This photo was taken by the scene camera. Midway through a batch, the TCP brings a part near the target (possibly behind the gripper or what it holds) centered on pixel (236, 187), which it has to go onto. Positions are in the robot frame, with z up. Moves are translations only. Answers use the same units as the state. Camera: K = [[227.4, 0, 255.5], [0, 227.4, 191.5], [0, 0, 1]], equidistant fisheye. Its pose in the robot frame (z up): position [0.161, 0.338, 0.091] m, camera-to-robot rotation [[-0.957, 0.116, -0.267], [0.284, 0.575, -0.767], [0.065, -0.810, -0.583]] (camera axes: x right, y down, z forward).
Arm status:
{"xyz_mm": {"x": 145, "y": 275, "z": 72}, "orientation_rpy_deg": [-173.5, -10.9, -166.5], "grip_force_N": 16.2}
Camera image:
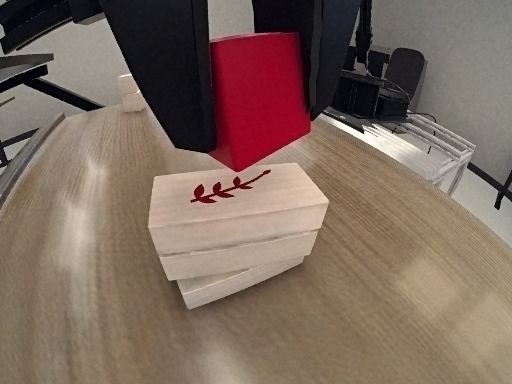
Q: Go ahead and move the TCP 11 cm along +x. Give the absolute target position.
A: {"x": 255, "y": 275, "z": 72}
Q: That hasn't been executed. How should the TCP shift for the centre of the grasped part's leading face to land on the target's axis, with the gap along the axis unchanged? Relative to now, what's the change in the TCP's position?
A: {"x": 2, "y": -1, "z": 0}
